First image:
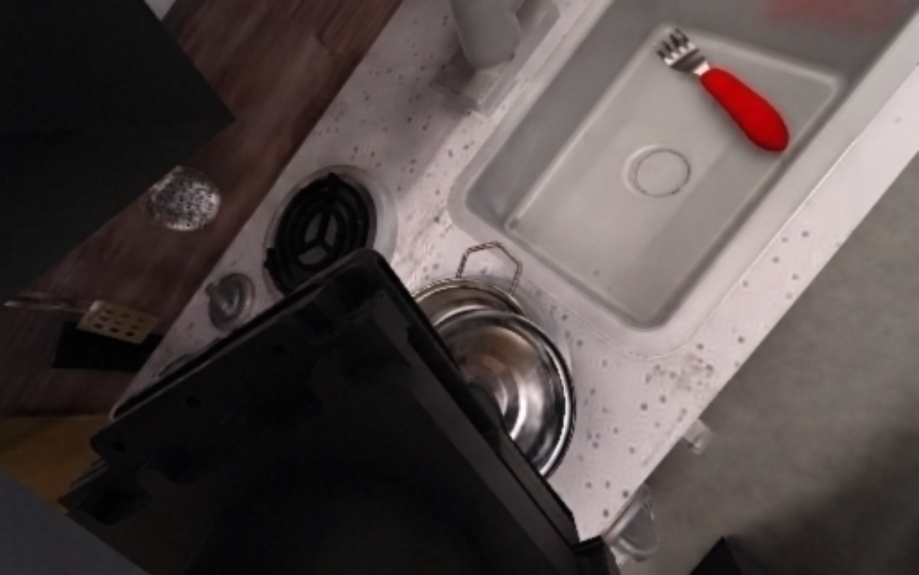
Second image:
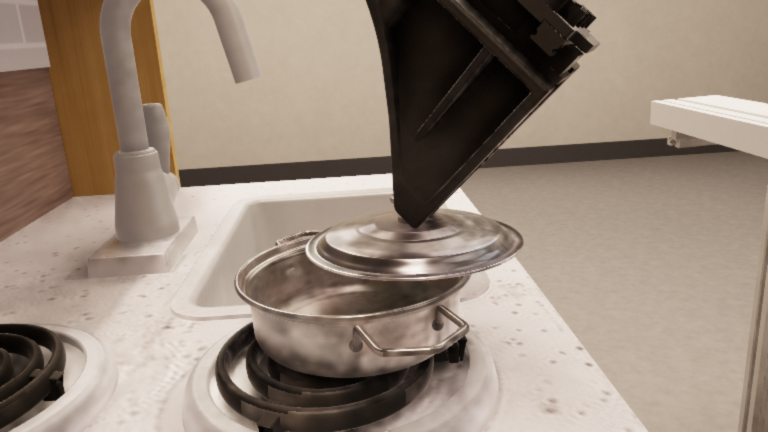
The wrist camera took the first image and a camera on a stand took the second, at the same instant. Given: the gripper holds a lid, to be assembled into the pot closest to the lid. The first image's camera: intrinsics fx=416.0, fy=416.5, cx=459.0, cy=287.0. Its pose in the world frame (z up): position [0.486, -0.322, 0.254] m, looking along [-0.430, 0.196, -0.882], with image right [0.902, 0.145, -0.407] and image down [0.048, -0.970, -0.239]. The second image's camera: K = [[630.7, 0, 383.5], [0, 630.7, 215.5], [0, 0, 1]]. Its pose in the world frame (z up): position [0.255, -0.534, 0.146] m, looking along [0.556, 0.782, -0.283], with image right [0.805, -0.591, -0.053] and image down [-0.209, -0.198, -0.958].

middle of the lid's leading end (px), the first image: (479, 400)
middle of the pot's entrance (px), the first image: (450, 367)
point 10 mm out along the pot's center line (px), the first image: (442, 366)
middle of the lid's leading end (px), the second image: (413, 242)
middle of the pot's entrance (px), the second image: (353, 265)
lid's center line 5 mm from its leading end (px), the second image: (413, 231)
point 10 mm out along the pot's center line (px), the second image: (352, 243)
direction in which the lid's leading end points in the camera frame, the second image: [0.05, 0.96, 0.26]
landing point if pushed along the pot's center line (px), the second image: (414, 261)
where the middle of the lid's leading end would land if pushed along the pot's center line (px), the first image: (485, 400)

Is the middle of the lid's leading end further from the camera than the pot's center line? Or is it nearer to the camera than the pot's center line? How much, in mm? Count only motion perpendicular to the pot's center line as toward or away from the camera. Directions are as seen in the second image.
1.6 mm further

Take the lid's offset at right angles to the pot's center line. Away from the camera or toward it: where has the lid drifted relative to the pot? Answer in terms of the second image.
Away from it

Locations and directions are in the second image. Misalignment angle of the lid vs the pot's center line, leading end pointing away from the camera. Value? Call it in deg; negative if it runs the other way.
-1
